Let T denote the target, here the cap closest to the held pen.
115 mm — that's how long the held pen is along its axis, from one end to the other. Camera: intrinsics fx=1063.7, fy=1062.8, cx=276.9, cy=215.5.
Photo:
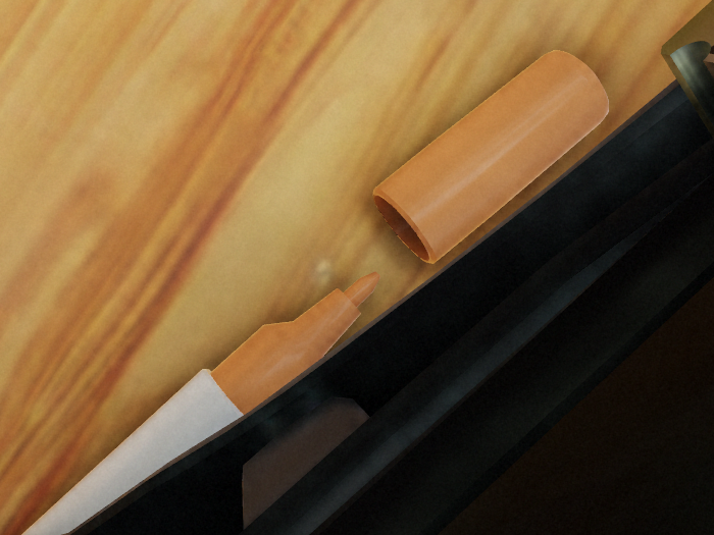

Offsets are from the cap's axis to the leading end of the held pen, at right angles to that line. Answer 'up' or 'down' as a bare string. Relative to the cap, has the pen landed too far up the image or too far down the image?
down

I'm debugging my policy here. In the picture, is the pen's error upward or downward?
Downward

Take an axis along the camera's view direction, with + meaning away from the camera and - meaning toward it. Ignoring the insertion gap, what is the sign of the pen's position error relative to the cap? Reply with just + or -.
-

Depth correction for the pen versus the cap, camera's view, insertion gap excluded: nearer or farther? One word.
farther

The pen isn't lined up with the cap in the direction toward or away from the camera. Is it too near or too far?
Too near

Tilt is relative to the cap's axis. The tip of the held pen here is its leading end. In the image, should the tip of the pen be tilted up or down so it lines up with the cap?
down

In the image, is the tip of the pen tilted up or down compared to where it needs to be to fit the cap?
up

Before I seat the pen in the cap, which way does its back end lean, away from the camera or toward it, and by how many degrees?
Away from the camera, by 3 degrees.
